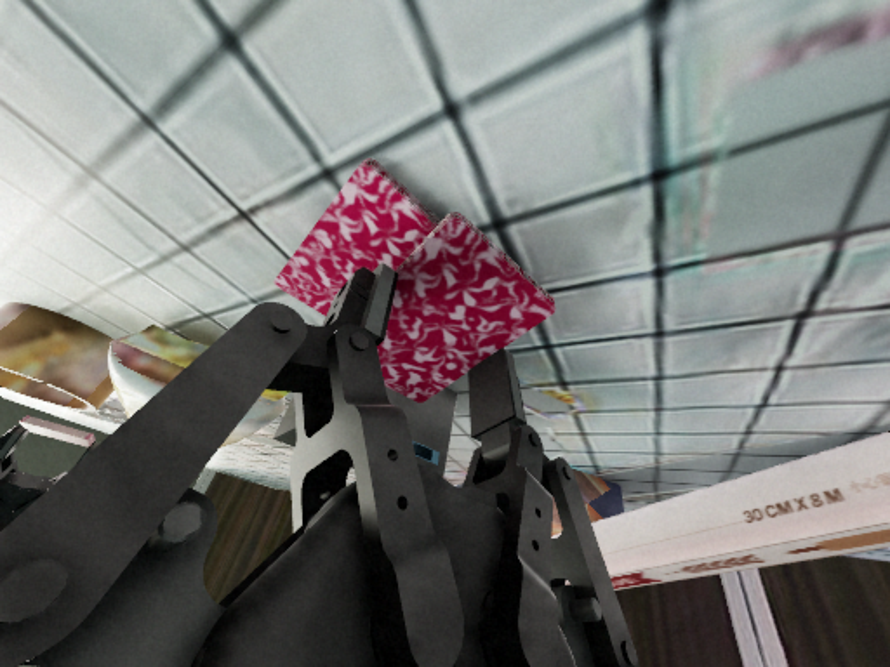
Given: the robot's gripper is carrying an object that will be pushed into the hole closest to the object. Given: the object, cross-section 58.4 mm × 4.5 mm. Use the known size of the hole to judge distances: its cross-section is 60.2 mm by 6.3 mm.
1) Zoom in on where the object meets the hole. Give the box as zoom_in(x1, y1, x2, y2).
zoom_in(220, 200, 580, 560)
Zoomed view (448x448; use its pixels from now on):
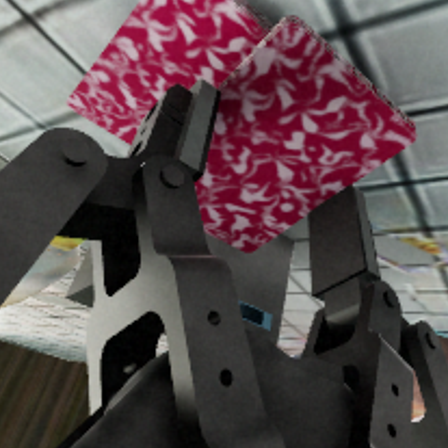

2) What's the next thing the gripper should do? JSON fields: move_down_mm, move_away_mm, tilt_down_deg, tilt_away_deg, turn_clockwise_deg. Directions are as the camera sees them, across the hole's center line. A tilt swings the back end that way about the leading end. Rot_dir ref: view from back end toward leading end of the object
{"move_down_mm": 32.6, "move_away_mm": 12.0, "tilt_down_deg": 11, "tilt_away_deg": -9, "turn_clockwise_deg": 0}

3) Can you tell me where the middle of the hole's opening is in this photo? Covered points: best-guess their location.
[212, 297]

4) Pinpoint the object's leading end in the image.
[192, 221]

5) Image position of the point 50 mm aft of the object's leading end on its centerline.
[274, 152]

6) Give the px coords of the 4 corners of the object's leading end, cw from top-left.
[131, 185], [247, 245], [247, 254], [128, 194]

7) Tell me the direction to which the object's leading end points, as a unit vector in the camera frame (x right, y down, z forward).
[-0.67, 0.54, 0.51]

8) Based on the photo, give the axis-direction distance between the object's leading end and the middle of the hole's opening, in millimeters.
22.5 mm

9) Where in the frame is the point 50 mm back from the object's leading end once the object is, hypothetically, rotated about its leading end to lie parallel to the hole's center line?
[271, 179]

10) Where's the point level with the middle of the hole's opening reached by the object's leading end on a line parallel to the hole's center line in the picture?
[166, 235]
